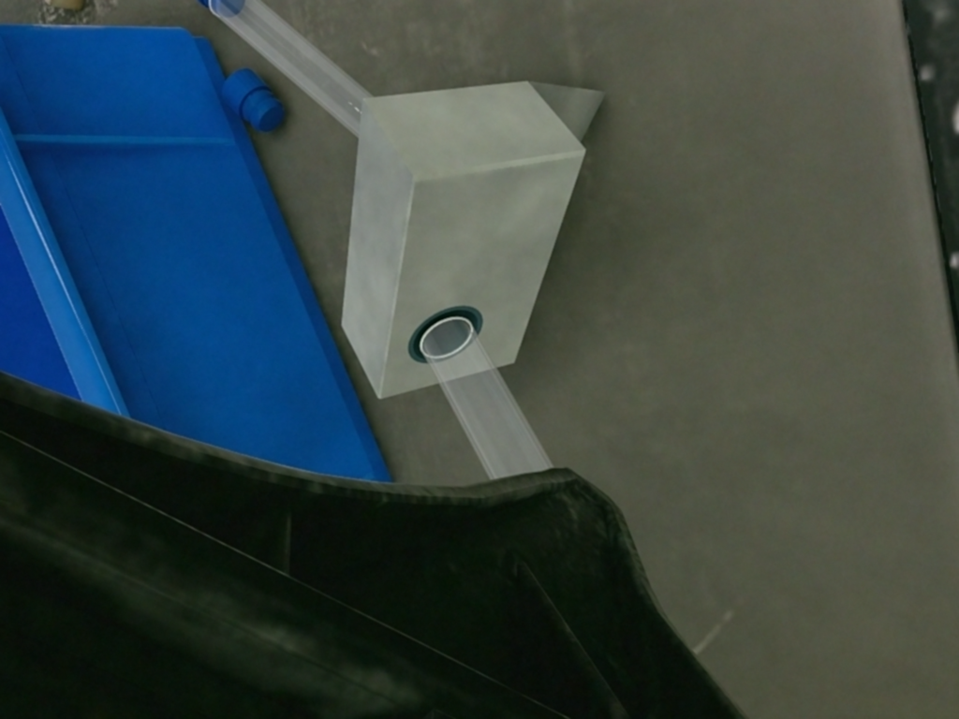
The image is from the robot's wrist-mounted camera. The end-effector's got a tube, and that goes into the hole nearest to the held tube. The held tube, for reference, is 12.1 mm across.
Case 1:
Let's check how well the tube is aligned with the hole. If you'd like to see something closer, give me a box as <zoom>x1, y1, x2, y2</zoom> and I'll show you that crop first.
<zoom>360, 290, 580, 510</zoom>
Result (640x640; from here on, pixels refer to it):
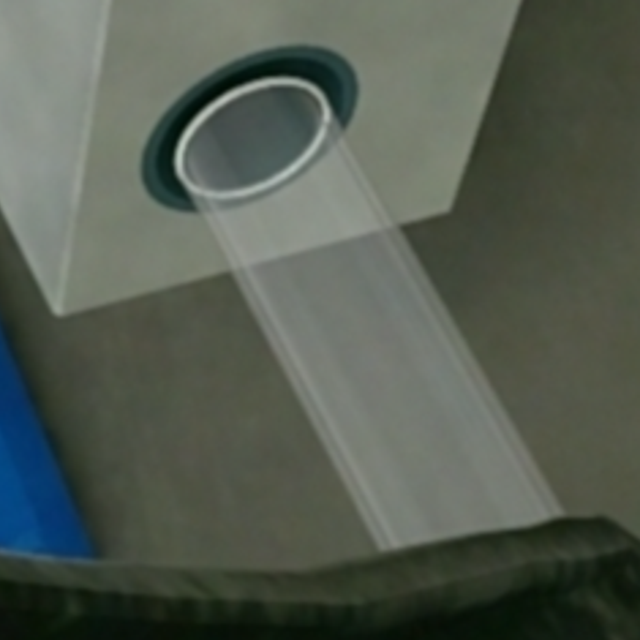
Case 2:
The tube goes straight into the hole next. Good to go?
No. Tilt the tube's back end 3° away from the camera, pivoting on its leading end. Then push it straight in.
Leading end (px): (252, 137)
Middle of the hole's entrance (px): (251, 131)
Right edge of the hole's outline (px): (340, 78)
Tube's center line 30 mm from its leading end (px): (428, 455)
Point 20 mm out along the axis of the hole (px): (372, 337)
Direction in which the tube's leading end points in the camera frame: [-0.41, -0.72, 0.56]
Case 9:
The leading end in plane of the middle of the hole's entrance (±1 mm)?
Yes
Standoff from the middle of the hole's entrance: 1 mm
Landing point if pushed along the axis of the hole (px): (247, 129)
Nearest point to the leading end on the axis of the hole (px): (255, 139)
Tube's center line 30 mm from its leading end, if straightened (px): (441, 458)
